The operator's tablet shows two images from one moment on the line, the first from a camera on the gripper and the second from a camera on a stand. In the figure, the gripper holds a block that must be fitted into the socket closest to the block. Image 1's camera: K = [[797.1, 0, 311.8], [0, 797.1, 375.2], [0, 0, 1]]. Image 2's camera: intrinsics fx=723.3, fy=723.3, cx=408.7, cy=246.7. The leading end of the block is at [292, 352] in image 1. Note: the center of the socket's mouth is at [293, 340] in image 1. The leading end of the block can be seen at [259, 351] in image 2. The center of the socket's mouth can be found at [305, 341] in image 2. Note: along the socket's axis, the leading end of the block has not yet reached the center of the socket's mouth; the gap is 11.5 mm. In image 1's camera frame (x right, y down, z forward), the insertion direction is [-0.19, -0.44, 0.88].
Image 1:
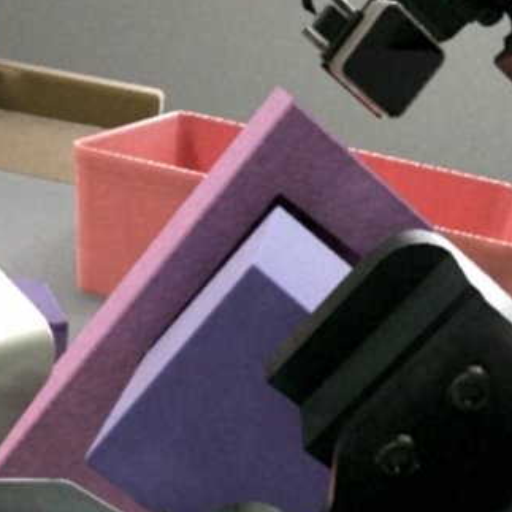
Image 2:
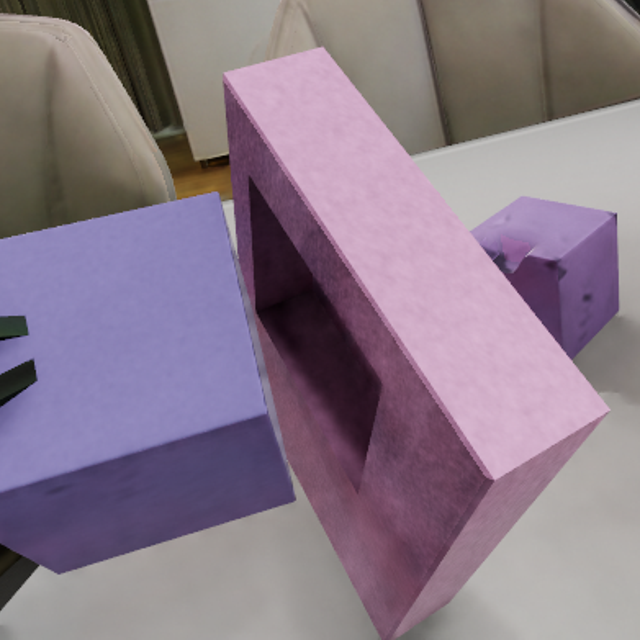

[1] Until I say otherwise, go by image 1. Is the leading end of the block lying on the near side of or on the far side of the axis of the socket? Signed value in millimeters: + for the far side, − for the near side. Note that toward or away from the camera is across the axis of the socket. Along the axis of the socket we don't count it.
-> -2.4

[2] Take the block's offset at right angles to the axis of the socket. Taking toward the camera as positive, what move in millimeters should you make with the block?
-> -2.4 mm

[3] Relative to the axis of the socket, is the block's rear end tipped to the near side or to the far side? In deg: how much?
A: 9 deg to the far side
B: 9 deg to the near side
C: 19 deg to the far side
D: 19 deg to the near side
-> B

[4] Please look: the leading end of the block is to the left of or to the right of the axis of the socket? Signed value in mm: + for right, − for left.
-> -1.6

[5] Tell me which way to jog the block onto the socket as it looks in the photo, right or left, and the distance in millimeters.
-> Right, 1.6 millimeters

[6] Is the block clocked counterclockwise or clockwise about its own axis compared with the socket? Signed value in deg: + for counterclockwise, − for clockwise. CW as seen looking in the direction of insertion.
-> 0

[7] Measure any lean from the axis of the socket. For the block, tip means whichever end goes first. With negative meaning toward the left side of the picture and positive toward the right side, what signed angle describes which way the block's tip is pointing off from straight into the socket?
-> +12°

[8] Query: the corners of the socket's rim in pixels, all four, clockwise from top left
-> [281, 186], [441, 320], [302, 469], [136, 362]

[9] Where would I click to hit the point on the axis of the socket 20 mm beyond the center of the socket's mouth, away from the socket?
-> [306, 370]

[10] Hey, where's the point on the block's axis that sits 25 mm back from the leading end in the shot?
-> [284, 387]

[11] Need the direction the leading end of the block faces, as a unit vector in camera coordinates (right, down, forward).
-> [0.06, -0.38, 0.92]

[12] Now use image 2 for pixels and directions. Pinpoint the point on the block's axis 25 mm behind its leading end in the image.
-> [156, 378]

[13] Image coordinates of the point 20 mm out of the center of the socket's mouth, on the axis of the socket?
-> [231, 374]

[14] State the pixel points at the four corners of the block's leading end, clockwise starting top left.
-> [217, 185], [252, 310], [296, 501], [269, 416]

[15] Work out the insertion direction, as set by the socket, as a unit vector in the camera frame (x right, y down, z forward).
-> [0.84, -0.35, 0.41]

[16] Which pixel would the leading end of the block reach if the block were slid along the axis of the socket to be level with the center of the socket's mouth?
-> [300, 333]

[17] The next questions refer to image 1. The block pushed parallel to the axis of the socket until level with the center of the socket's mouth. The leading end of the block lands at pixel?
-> [285, 336]
